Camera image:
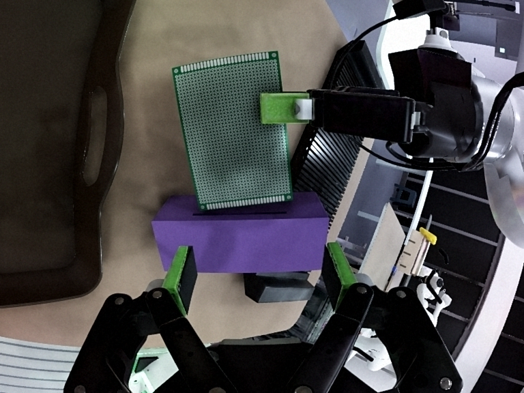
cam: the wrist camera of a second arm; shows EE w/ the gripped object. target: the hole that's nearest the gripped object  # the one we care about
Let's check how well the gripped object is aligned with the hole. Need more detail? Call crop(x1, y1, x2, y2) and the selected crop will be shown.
crop(150, 20, 400, 270)
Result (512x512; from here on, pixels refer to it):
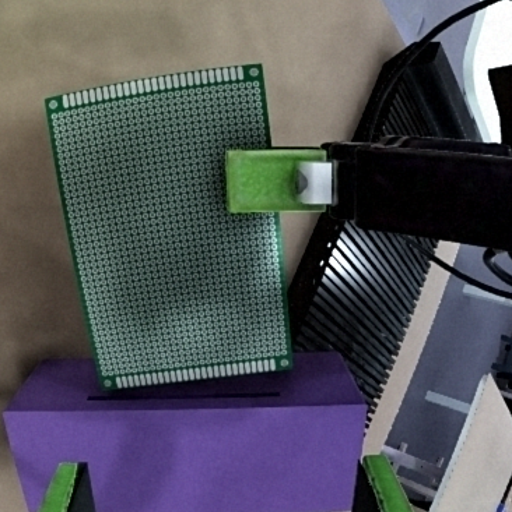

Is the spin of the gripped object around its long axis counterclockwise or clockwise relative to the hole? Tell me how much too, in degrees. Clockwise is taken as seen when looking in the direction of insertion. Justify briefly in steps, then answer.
Across its leading end, its midline runs from (102, 389) to (292, 368)
Matched to the hole, that would run from (102, 389) to (292, 368)
So it's rolled about 0°
Final answer: 0°

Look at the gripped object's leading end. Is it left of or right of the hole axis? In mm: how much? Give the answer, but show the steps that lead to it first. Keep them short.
Leading end at (195, 379), hole at (182, 396)
Gap along the axis ≈ 8.1 mm
Pushed straight in, it lands at (196, 396)
Its miss has a component of 14.5 px right
Scale that way ≈ 2.39 px/mm
Offset = 14.5 / 2.39 = 6.1 mm
Final answer: Right, 6.1 mm

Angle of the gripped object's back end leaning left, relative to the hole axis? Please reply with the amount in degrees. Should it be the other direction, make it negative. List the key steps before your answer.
Leading end at (195, 379)
50 mm back along its center line: (177, 261)
If it were straight, that would be at (190, 259)
The difference has a component of 13.0 px left
At about 2.65 px/mm, that's 13.0 / 2.65 = 4.9 mm
Its back end leans asin(4.9 / 50) = 6° that way, so its leading end points right
Final answer: 6

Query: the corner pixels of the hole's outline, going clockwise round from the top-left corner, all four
(88, 396), (279, 392), (280, 396), (86, 400)

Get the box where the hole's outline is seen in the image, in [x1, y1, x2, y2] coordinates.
[86, 392, 280, 400]

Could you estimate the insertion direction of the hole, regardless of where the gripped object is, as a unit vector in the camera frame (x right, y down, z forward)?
[0.02, 0.92, 0.40]

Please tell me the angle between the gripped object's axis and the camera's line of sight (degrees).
65°

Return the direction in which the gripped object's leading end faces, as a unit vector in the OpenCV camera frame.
[0.12, 0.91, 0.40]
